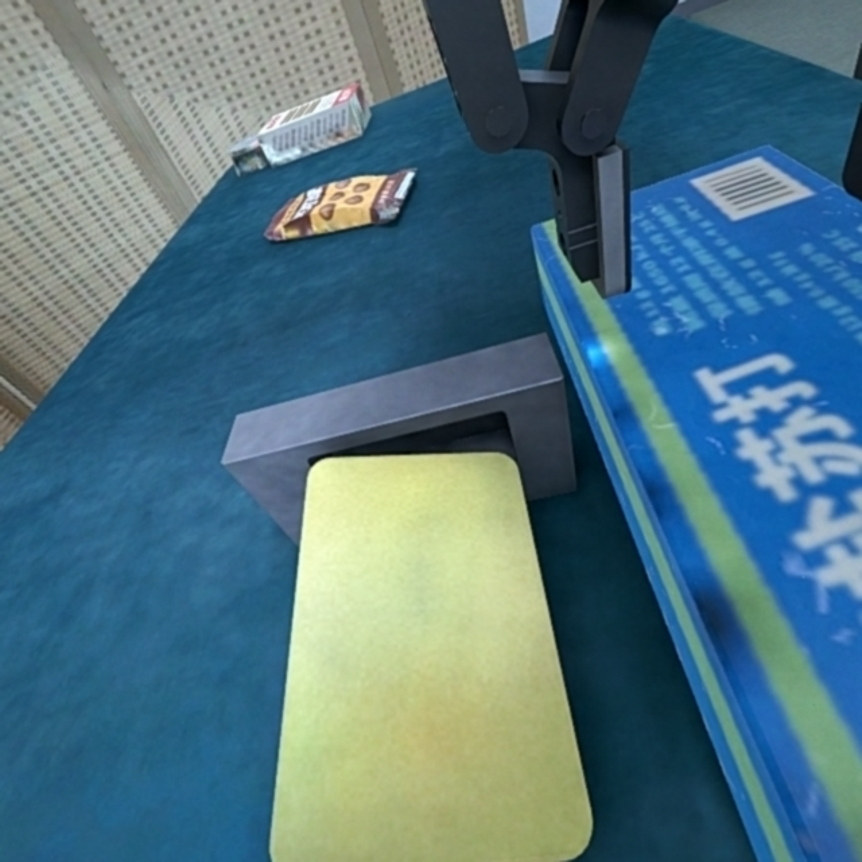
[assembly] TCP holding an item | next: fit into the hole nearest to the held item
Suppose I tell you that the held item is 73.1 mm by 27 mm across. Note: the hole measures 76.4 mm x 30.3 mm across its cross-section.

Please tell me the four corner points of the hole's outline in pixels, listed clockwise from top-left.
[304, 458], [505, 409], [518, 463], [337, 504]
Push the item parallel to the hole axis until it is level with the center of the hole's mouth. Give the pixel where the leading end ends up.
[412, 460]
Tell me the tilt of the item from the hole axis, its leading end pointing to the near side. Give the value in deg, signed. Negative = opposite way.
7
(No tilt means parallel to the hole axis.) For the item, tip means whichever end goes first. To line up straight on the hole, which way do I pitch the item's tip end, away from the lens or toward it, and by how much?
Away from the lens, 7°
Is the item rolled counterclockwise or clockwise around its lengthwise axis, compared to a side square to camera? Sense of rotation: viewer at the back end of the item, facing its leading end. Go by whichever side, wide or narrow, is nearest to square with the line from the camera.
Clockwise
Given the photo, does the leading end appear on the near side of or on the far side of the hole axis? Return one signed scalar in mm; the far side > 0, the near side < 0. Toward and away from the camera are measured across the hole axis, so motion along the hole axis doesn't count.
-0.2
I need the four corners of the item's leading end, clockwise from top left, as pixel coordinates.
[318, 455], [506, 449], [495, 488], [328, 495]
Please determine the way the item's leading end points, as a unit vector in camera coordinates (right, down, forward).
[-0.07, -0.79, 0.61]
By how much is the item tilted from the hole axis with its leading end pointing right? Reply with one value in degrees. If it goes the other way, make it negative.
-1
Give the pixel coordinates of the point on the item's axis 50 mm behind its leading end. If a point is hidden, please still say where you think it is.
[420, 608]
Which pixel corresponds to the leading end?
[413, 473]
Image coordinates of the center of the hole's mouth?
[414, 460]
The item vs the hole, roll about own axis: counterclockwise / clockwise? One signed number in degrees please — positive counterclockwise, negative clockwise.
-18
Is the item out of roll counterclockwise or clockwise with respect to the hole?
Clockwise
